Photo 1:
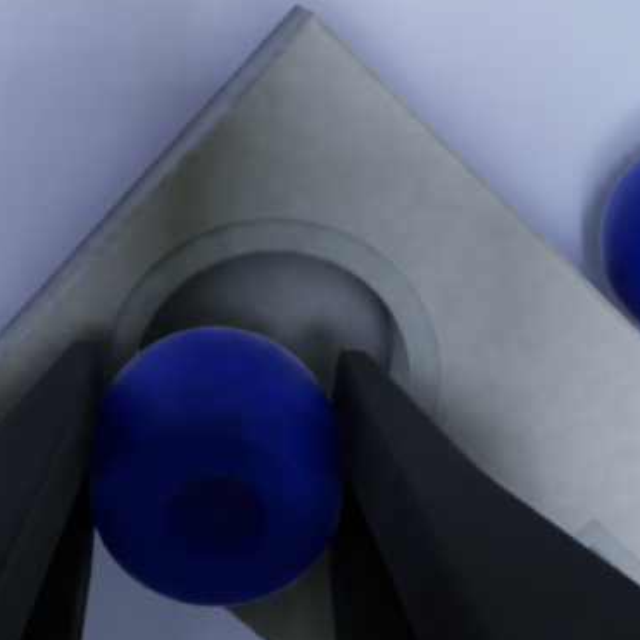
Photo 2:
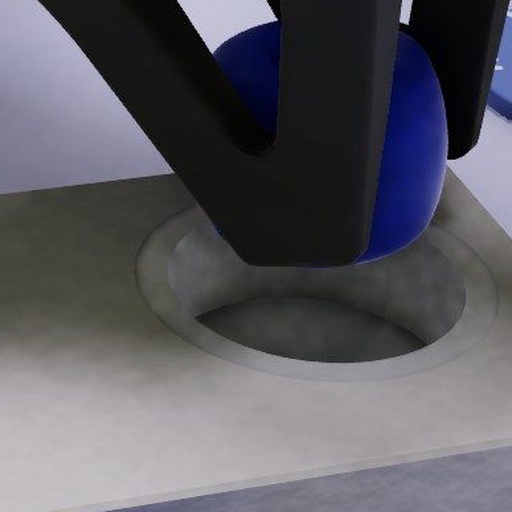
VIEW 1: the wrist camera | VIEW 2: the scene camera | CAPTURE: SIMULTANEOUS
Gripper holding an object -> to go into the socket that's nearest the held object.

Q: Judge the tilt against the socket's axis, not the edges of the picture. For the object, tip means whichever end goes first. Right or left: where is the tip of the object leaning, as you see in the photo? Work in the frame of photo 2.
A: right

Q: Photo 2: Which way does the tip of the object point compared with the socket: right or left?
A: Right

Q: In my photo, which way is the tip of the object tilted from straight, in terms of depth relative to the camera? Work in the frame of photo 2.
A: Toward the camera

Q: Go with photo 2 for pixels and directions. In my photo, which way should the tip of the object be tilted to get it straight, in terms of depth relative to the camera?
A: Away from the camera

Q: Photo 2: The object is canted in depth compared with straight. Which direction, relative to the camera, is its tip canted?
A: Toward the camera

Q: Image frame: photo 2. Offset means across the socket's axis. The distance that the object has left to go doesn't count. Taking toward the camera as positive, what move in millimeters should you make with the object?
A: 7.3 mm
